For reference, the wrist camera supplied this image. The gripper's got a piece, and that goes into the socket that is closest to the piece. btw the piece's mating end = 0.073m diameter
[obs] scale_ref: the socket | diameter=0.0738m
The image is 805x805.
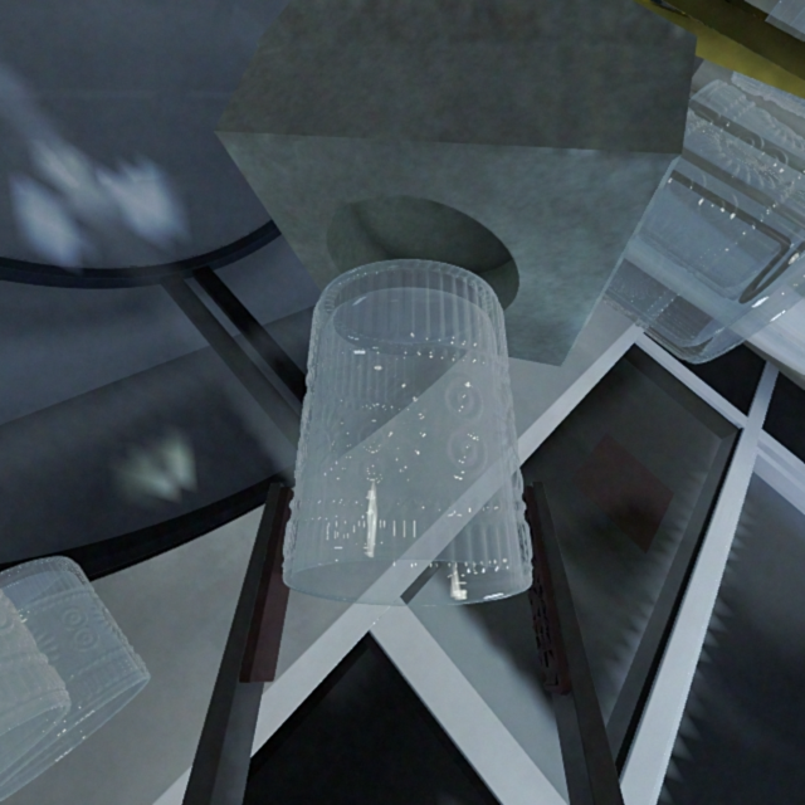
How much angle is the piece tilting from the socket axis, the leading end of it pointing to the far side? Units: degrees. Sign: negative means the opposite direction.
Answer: +2.5

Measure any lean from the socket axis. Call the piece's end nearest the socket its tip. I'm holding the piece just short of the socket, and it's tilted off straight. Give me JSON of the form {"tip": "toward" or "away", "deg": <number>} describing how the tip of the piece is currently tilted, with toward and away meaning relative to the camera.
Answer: {"tip": "away", "deg": 2.5}

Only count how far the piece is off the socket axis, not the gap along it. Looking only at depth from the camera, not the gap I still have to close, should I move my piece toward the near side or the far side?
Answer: Toward the near side.

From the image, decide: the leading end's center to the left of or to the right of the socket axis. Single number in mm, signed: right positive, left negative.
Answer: 0.0

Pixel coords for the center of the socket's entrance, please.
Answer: x=419, y=273

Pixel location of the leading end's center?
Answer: x=407, y=310

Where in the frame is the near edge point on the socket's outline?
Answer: x=442, y=203

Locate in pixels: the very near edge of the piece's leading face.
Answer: x=423, y=256

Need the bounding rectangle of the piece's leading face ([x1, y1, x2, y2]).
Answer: [319, 255, 497, 345]

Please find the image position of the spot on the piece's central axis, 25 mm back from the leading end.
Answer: x=407, y=370

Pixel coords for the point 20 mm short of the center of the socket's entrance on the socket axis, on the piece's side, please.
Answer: x=405, y=319

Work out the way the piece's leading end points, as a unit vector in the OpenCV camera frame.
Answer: [0.01, -0.97, 0.26]

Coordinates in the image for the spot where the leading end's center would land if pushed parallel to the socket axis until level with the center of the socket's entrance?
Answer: x=416, y=283

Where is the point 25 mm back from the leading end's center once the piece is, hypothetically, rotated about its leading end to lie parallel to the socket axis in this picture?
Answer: x=389, y=368
